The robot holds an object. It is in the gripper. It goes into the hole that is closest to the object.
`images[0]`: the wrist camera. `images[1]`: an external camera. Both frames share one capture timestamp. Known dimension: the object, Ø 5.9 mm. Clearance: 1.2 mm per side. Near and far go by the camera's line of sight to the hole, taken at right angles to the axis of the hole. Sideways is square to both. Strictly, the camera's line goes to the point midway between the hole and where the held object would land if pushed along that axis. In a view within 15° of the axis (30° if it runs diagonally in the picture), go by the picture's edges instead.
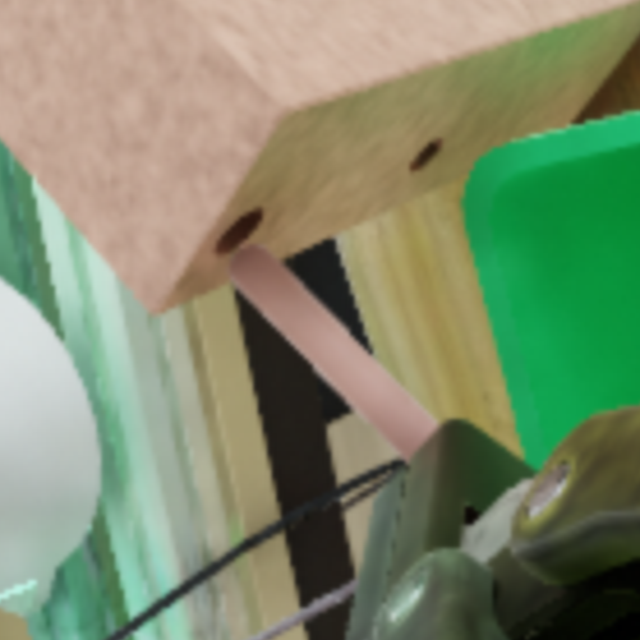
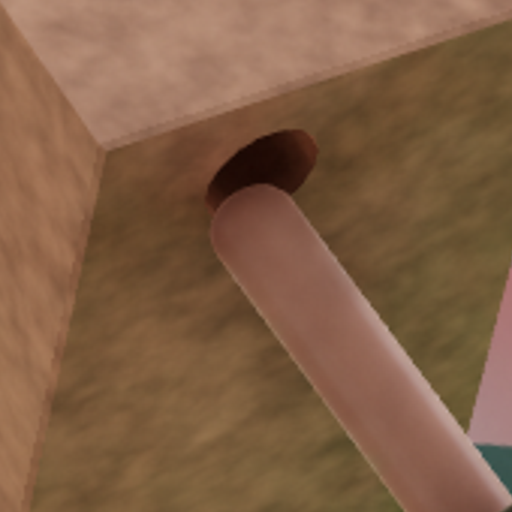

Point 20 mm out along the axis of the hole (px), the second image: (416,396)
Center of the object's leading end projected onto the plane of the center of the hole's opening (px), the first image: (231,245)
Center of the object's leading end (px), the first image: (238,253)
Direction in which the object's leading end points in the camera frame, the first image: [-0.68, -0.65, 0.35]
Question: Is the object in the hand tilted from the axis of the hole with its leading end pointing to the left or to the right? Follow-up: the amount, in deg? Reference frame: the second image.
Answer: Left, 1 degree
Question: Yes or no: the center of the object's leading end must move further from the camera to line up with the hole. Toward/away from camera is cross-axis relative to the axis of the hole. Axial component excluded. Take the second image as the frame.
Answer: Yes
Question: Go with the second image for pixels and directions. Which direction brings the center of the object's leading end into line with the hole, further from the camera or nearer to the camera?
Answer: Further
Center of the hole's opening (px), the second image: (261,175)
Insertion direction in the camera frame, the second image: [-0.48, -0.70, 0.53]
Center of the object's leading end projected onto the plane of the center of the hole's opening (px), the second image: (226,189)
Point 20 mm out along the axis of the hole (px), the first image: (347,347)
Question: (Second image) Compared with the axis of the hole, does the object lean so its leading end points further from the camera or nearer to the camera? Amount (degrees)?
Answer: Nearer, 1 degree
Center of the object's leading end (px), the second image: (238,205)
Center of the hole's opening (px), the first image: (239,232)
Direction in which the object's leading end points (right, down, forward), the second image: [-0.50, -0.69, 0.52]
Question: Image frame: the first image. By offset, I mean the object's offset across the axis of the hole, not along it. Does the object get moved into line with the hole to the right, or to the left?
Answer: right
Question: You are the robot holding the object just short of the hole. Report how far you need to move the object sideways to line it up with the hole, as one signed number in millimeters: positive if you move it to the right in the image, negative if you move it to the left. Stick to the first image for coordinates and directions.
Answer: +2 mm
